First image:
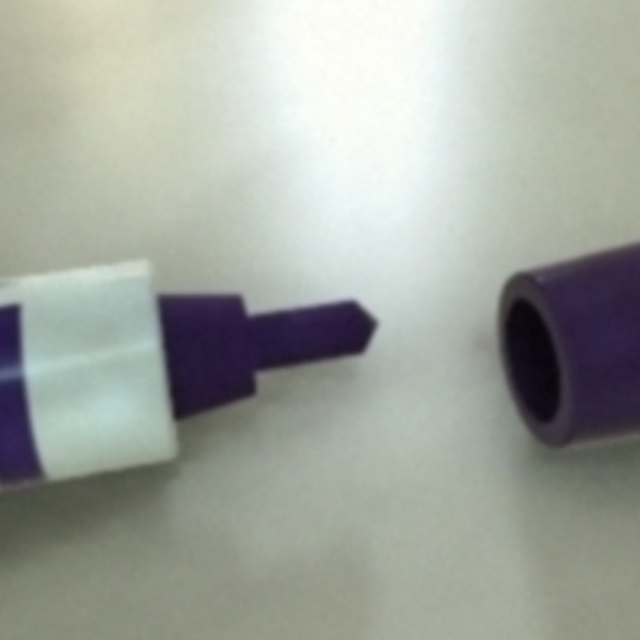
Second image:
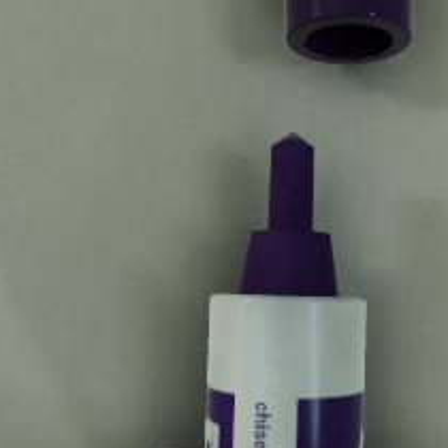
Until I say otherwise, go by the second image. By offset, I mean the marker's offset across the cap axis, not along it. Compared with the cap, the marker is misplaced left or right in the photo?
Left
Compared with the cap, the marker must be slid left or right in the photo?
Right
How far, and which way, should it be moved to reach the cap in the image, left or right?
7 mm right
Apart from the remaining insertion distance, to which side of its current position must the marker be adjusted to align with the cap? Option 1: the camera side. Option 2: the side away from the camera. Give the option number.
2
